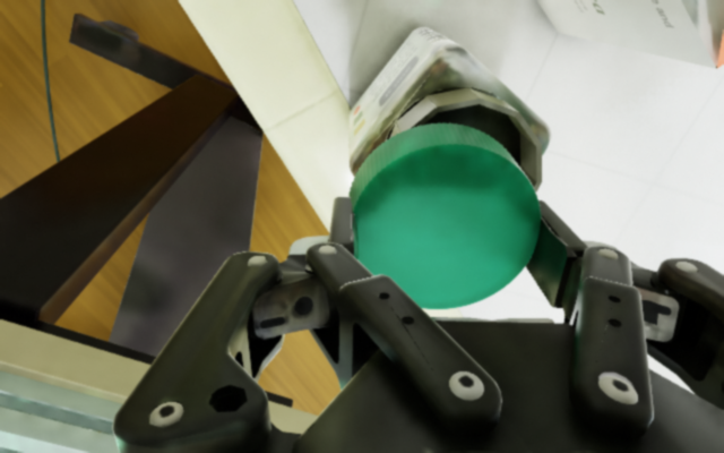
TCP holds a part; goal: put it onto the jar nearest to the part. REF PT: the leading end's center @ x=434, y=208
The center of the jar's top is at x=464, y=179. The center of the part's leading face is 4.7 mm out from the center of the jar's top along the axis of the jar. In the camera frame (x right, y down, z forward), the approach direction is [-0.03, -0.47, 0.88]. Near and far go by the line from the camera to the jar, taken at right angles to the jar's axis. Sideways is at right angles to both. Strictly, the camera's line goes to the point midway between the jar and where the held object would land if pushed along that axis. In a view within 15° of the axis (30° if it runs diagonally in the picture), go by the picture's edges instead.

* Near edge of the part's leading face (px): x=395, y=133
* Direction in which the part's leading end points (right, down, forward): [-0.03, -0.50, 0.87]
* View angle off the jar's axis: 27°
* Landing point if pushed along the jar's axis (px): x=432, y=203
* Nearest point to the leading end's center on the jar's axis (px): x=467, y=183
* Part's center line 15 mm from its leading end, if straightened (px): x=442, y=227
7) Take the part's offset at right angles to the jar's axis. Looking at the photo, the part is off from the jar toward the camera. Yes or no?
No
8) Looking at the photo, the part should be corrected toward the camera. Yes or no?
Yes
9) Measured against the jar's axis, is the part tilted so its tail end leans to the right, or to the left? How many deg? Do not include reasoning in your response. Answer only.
1° left
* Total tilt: 1°
